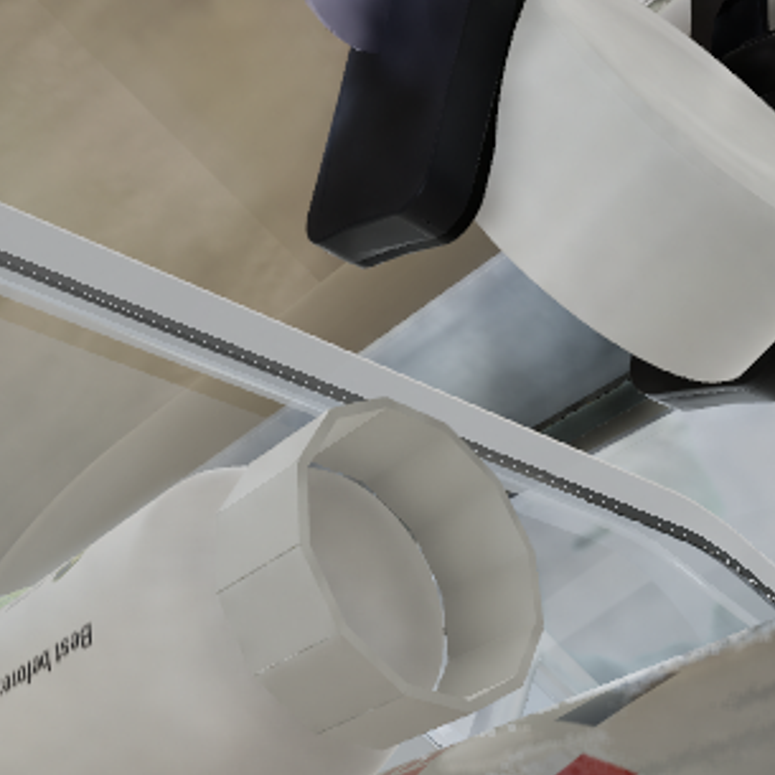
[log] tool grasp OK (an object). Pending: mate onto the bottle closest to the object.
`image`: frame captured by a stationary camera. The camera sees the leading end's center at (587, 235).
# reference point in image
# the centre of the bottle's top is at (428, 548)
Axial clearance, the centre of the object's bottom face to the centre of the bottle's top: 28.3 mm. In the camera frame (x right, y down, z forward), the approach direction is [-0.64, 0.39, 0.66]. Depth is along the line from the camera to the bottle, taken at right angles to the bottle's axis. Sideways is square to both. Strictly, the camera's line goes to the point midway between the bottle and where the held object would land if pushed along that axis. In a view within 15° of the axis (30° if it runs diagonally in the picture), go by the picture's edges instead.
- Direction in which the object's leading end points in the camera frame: [-0.55, 0.64, 0.53]
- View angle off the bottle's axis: 50°
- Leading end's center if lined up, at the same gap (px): (623, 444)
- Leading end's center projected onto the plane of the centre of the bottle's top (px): (411, 354)
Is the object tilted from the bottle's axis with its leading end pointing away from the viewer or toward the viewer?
Toward
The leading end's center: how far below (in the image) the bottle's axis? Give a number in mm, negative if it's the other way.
-20.4
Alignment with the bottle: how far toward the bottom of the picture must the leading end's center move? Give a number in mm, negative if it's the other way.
20.4
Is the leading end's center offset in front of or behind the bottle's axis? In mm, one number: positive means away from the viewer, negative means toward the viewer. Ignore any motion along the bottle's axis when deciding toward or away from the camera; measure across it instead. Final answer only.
16.5
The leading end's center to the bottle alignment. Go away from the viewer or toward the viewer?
Toward
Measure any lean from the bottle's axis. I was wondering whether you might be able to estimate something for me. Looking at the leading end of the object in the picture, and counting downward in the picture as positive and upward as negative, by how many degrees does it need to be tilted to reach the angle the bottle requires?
-15°
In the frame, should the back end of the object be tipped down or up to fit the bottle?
down
